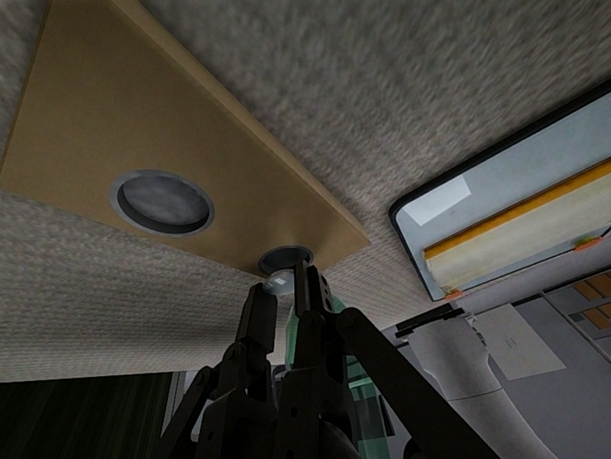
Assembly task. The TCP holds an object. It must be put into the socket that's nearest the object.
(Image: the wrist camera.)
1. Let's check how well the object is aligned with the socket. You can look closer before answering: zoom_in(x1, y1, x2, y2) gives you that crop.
zoom_in(200, 220, 310, 330)
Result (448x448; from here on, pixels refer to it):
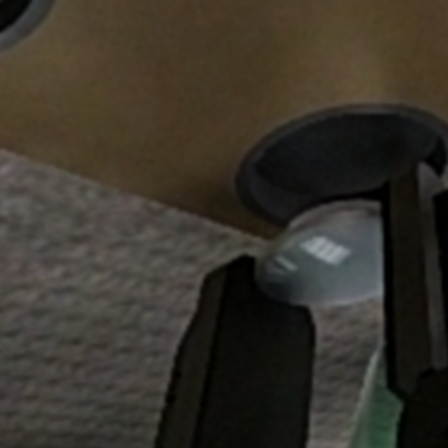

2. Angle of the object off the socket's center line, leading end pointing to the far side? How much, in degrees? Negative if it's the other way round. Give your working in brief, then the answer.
If it were straight, the object would be seen about 61° from end-on
It's seen about 63° from end-on
Its back end leans 63 - 61 = 2° to the far side, so its leading end points to the near side
So: -2

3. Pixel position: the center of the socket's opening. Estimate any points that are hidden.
[351, 174]

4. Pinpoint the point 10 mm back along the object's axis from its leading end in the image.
[350, 286]

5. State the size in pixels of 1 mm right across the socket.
5.8

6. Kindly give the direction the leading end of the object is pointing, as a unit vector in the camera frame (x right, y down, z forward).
[-0.22, -0.75, 0.63]

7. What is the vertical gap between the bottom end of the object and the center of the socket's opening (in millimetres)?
9.1

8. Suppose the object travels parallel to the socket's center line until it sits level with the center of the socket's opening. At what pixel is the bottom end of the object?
[334, 183]

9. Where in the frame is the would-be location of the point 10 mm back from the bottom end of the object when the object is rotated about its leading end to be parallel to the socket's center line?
[349, 285]

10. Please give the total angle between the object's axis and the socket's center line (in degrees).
2
